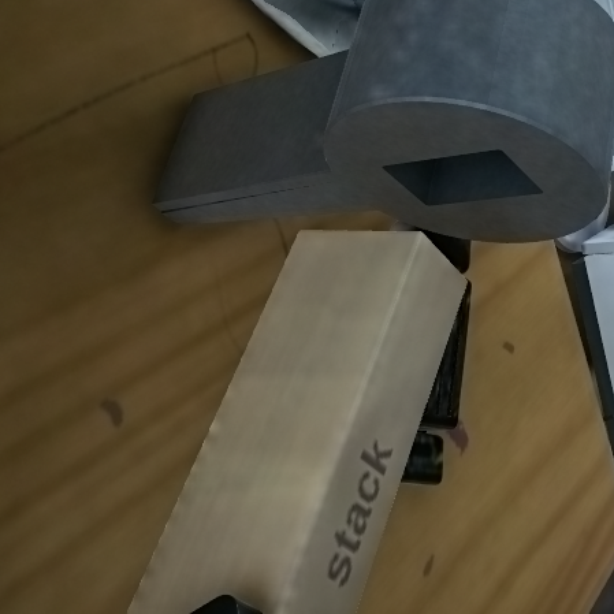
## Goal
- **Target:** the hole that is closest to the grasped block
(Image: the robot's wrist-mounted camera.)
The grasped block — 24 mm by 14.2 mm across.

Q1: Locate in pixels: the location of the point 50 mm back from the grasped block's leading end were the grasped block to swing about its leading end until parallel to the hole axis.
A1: (293, 613)
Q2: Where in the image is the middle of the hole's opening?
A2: (461, 179)
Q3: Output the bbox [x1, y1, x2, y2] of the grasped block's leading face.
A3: [298, 228, 470, 280]
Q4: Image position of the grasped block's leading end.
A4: (382, 253)
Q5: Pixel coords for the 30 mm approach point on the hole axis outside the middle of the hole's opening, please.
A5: (426, 343)
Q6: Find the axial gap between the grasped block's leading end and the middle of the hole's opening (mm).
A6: 22.5 mm
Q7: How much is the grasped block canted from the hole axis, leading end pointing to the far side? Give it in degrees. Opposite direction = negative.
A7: 1.4
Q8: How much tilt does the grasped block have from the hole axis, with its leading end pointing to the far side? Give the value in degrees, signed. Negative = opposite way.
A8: 1.4
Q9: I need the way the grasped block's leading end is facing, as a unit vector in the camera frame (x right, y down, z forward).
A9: [0.33, -0.78, 0.53]
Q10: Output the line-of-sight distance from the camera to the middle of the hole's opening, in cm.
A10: 17.9 cm
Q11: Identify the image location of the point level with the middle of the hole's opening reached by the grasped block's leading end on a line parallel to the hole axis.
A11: (413, 128)
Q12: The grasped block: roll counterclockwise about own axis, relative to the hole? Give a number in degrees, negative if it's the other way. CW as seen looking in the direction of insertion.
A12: -1.7
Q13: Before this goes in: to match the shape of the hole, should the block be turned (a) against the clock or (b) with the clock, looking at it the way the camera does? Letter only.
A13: a
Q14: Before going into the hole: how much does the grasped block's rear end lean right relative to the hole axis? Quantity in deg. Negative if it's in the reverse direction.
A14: -7.1
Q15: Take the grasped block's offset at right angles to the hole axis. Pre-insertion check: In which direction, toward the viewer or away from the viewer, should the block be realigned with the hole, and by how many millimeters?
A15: Away from the viewer, 13.9 mm
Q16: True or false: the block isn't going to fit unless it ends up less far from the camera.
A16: False
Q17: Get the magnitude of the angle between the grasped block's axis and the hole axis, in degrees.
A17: 7.2°
